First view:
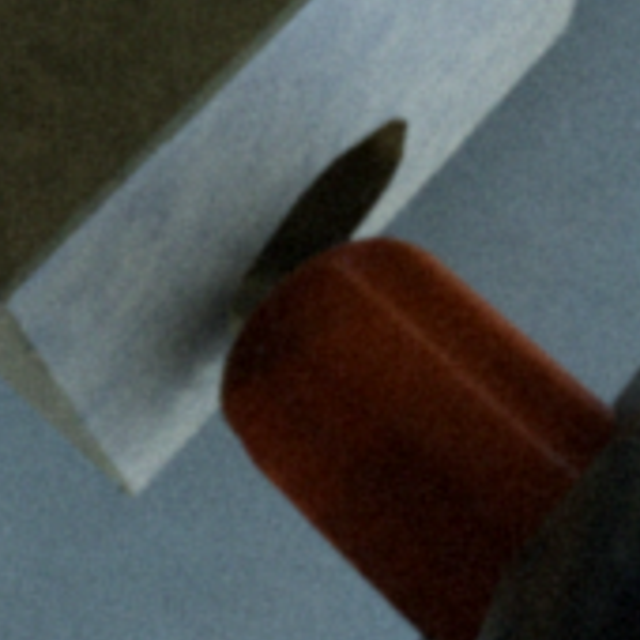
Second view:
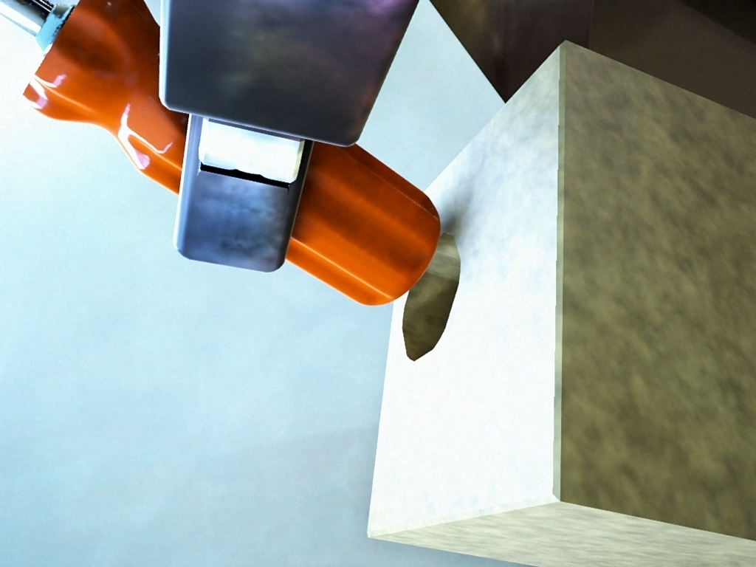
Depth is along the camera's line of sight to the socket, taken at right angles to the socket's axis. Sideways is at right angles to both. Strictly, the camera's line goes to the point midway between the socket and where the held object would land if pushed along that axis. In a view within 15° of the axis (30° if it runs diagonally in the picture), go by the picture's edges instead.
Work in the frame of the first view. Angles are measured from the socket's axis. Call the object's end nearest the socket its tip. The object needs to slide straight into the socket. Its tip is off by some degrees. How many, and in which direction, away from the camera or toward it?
18 degrees, away from the camera.
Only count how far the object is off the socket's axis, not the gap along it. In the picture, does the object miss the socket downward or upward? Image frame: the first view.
It misses downward in the picture.
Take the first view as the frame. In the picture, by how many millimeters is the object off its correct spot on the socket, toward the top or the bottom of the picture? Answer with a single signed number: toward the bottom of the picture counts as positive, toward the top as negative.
+9.0 mm
